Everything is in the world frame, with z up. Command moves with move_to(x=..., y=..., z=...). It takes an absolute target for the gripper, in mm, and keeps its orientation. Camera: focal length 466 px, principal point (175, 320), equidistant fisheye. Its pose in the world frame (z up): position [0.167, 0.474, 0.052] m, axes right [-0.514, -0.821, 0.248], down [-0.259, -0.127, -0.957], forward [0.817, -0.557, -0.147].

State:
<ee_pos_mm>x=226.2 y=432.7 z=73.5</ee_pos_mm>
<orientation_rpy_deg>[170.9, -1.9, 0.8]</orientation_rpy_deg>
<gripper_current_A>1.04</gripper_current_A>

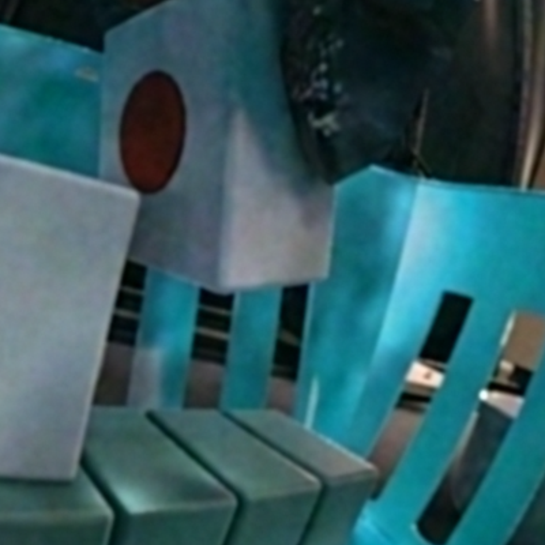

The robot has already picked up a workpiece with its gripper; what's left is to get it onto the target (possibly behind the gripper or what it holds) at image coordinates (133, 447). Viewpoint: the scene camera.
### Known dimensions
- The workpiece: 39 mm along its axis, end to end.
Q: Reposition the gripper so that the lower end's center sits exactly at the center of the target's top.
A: move_to(x=227.0, y=435.9, z=41.1)
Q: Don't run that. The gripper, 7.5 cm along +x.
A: move_to(x=301.2, y=432.7, z=73.5)
